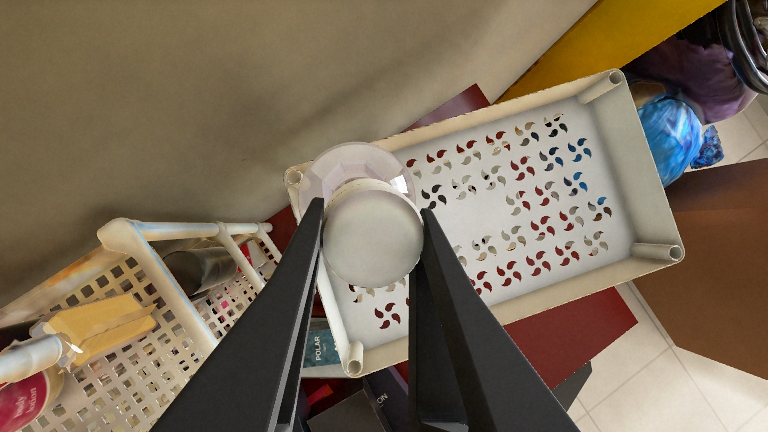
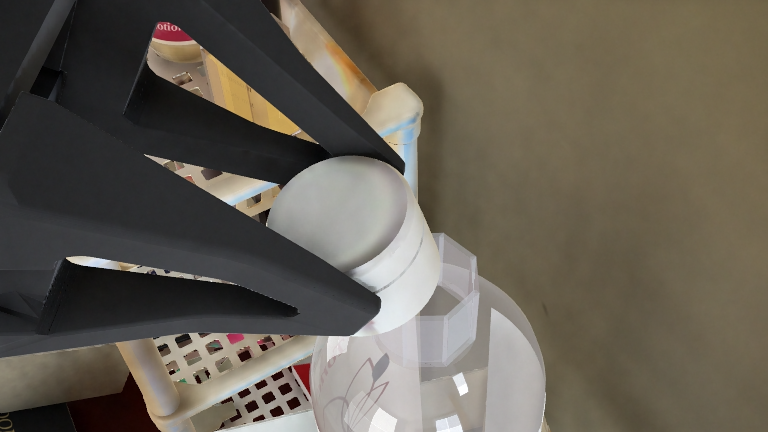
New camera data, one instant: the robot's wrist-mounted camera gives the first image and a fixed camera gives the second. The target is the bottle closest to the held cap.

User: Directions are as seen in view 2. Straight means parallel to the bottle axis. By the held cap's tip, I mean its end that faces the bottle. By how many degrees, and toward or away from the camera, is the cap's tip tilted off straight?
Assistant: 2.7 degrees, away from the camera.
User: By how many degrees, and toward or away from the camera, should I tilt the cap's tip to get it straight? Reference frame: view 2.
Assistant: 2.7 degrees, toward the camera.
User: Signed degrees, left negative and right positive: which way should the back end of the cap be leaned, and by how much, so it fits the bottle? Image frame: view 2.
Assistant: +13.0°
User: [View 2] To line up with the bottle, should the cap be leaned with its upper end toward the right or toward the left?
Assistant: Its upper end should be leaned toward the right.
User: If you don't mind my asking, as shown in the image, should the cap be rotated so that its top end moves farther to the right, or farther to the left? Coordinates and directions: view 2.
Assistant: Its top end should move 13.0° farther to the right.
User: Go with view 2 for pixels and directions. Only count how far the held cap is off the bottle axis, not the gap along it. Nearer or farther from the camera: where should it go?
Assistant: farther
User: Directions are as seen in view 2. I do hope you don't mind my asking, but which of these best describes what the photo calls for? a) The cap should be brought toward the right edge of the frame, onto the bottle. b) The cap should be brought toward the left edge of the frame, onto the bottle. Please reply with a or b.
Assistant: a
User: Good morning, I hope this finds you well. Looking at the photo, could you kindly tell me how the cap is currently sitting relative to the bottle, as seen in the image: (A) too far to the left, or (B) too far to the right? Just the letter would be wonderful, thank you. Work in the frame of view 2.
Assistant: A
